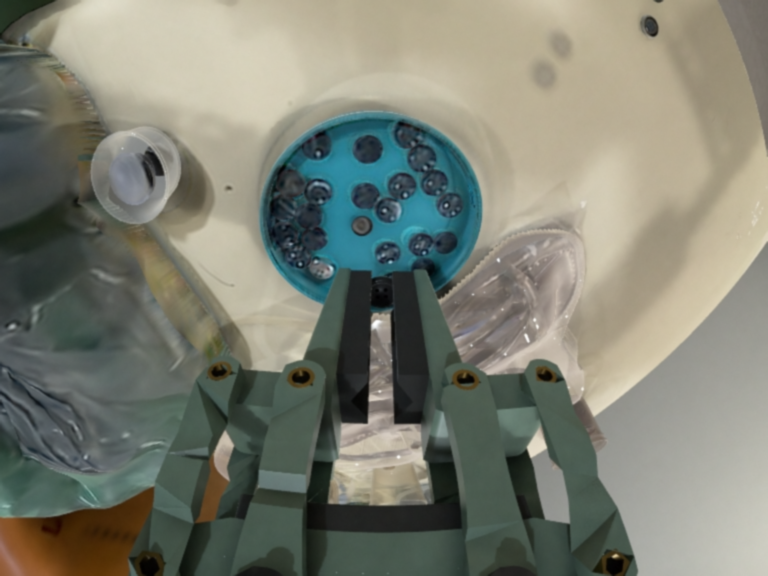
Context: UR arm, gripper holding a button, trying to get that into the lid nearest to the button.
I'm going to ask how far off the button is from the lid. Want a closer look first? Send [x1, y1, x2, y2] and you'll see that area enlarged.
[150, 0, 590, 440]
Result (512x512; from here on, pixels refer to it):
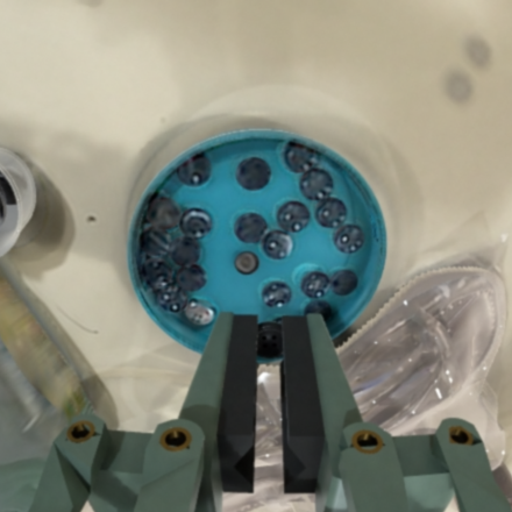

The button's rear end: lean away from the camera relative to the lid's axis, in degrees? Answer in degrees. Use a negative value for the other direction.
-5

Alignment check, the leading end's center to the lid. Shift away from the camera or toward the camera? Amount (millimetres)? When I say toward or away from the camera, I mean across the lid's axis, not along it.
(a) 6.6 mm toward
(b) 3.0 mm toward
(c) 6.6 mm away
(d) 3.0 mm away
a

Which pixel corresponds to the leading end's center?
[269, 337]

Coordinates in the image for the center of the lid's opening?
[259, 265]

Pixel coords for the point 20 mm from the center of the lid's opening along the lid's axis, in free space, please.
[263, 293]

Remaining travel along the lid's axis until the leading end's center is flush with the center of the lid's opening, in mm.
35.4 mm

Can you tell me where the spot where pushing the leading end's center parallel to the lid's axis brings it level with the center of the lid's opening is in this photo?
[260, 280]
